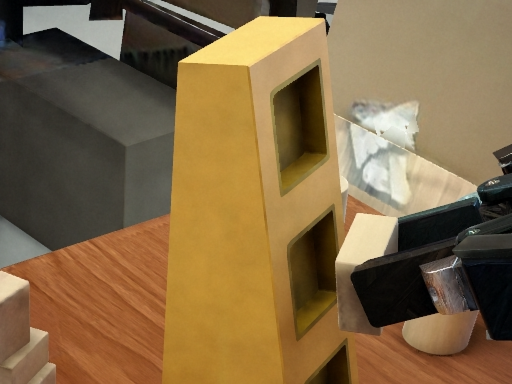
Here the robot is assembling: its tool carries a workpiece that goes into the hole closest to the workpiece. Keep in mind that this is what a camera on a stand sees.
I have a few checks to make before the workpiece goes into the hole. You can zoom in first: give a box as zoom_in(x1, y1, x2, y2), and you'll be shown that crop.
zoom_in(190, 160, 400, 370)
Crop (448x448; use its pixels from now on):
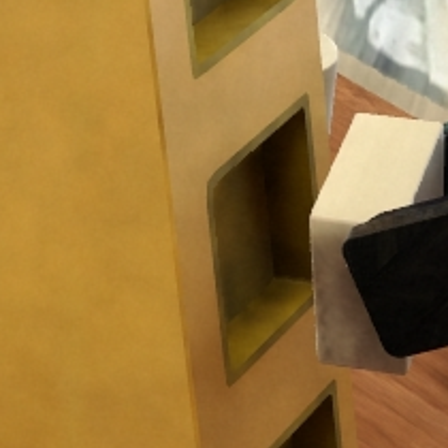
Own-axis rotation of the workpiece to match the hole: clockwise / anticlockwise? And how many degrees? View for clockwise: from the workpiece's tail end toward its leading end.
9 deg clockwise
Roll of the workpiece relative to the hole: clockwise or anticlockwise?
anticlockwise
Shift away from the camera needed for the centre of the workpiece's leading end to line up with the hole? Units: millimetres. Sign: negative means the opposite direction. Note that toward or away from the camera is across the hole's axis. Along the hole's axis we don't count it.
3
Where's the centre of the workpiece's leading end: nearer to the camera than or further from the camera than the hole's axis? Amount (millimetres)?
3 mm nearer
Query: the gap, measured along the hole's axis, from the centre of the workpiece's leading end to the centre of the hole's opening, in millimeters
13
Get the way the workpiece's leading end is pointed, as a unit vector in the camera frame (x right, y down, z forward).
[-0.95, -0.10, 0.30]
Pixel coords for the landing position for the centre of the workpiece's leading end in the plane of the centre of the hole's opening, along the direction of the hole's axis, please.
[262, 228]
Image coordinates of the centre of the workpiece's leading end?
[336, 237]
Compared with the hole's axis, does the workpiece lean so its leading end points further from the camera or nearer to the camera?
nearer
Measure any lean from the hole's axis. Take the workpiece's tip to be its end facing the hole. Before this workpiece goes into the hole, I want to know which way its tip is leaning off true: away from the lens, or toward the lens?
Toward the lens
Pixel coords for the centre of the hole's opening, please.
[268, 238]
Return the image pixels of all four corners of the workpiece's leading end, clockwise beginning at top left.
[355, 110], [362, 257], [316, 366], [307, 215]
